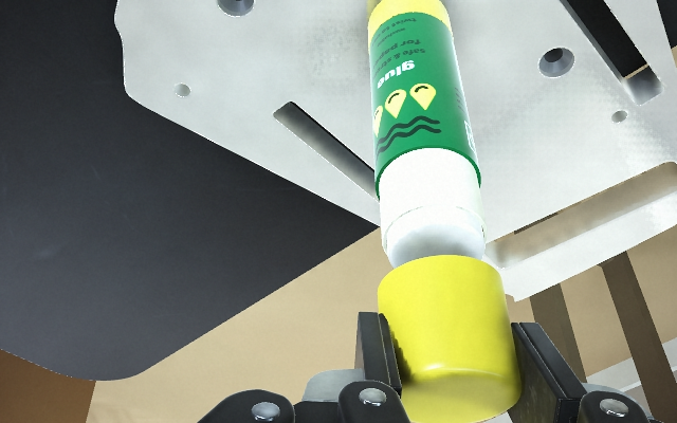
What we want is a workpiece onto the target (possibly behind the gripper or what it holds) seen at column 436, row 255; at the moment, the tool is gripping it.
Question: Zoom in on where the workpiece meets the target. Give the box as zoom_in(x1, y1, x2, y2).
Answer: zoom_in(300, 110, 610, 420)
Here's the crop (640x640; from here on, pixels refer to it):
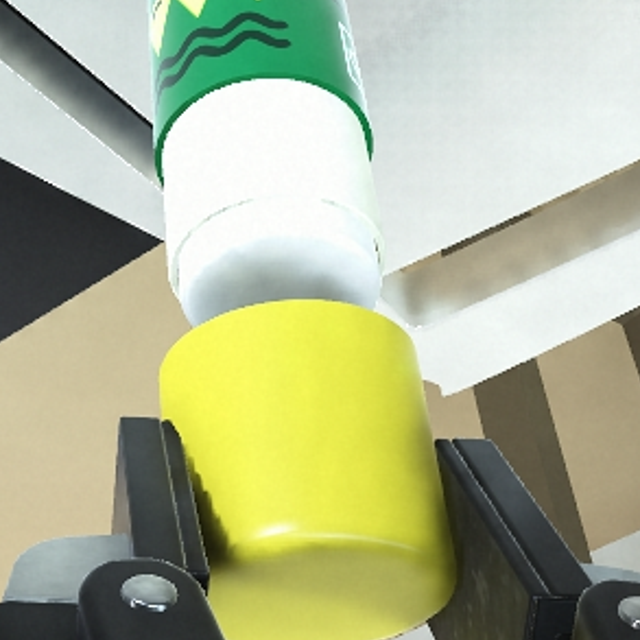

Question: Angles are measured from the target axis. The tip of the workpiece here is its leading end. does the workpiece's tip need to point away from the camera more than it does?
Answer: yes

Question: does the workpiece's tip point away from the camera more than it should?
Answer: no

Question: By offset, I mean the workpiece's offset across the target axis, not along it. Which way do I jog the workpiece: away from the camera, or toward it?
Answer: toward

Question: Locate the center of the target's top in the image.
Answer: (280, 299)

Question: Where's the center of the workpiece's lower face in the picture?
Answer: (287, 371)

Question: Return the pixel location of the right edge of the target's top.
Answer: (383, 288)

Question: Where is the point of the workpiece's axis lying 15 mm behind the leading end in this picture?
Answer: (301, 482)

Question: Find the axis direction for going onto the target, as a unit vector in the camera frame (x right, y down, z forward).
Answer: [0.01, -0.72, 0.70]

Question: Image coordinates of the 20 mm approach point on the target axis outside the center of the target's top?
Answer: (297, 435)

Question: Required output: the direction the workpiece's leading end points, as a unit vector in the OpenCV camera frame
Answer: [-0.01, -0.78, 0.63]

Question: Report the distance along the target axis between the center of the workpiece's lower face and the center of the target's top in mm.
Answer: 7 mm

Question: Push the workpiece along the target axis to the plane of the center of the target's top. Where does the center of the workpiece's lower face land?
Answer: (281, 327)

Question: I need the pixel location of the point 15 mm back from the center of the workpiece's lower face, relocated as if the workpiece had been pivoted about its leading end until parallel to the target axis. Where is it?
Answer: (299, 476)

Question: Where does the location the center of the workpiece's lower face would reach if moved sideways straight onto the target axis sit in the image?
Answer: (286, 343)
